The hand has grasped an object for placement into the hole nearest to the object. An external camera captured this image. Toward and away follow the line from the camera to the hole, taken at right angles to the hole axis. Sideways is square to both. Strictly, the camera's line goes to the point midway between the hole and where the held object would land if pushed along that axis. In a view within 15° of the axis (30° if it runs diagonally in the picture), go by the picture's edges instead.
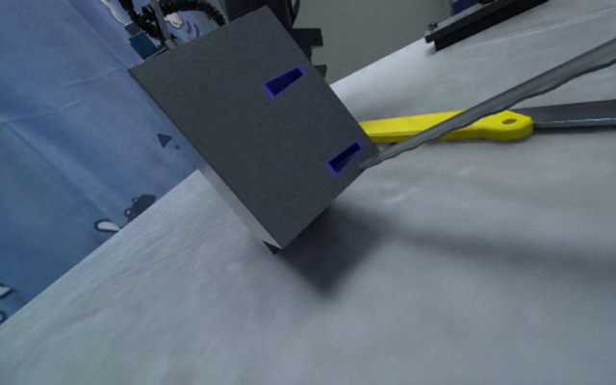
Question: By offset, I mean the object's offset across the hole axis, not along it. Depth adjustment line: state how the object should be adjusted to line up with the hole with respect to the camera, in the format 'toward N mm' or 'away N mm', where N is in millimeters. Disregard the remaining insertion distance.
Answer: toward 3.3 mm
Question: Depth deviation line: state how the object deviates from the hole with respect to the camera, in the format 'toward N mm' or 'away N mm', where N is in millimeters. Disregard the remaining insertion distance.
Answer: away 3.3 mm
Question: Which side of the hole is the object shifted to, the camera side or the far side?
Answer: The far side, 3.3 mm.
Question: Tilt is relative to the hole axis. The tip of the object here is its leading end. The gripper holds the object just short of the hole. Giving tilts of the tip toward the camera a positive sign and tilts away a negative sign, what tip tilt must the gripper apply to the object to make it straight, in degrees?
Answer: -12°
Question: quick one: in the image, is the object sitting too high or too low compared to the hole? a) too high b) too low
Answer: b
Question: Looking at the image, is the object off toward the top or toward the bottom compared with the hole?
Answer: It's off toward the bottom of the image.
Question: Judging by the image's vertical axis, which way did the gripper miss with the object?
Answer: Down
